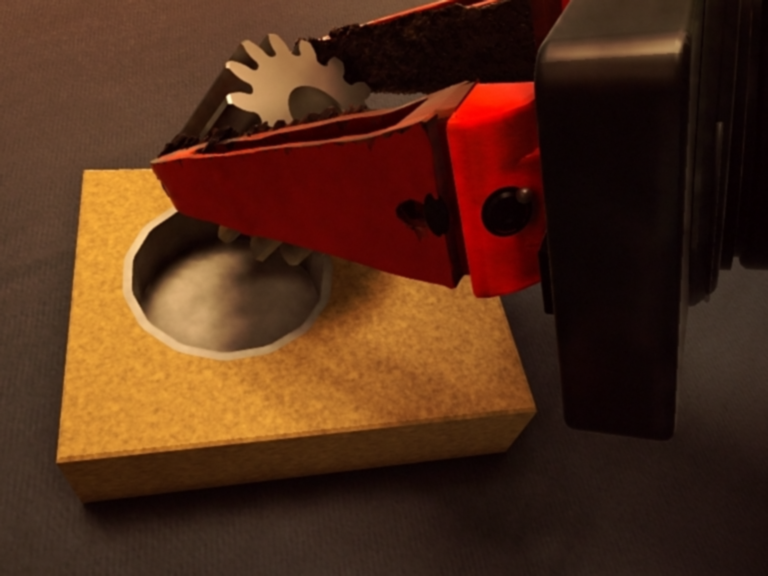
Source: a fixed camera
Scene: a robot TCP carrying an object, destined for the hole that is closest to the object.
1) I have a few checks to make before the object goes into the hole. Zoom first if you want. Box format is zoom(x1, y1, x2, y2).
zoom(30, 70, 480, 520)
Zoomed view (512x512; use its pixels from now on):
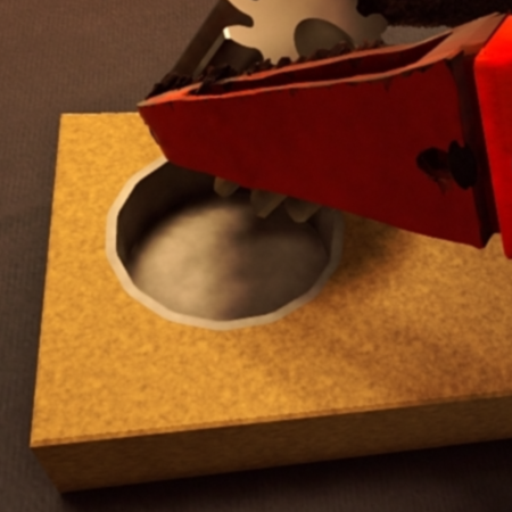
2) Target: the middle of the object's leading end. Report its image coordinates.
(265, 129)
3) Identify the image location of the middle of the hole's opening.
(228, 227)
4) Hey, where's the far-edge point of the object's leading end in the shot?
(267, 51)
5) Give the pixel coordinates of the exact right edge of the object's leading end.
(352, 158)
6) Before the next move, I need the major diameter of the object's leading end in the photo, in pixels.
217 px
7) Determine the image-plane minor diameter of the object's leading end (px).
146 px
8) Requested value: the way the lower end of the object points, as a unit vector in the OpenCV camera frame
[-0.60, 0.43, 0.67]
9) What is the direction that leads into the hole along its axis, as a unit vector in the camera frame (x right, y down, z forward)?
[-0.15, 0.58, 0.80]
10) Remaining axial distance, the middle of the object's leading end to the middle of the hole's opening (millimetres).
13.2 mm
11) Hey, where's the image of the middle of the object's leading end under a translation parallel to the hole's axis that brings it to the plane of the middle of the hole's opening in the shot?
(264, 172)
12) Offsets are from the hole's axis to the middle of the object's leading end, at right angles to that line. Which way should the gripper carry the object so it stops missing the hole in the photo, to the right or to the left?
It should carry it to the left.
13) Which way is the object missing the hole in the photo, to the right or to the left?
It's missing it to the right.
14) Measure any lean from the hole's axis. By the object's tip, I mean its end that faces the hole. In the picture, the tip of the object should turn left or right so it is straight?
right
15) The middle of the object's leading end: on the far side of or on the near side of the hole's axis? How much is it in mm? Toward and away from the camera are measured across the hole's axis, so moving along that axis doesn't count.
far side, 14.7 mm
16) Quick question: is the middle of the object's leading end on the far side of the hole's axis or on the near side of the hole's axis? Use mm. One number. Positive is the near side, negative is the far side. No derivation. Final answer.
-14.7
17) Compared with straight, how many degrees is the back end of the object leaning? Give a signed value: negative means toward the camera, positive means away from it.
-6°
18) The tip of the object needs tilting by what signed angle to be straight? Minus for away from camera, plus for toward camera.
+6°
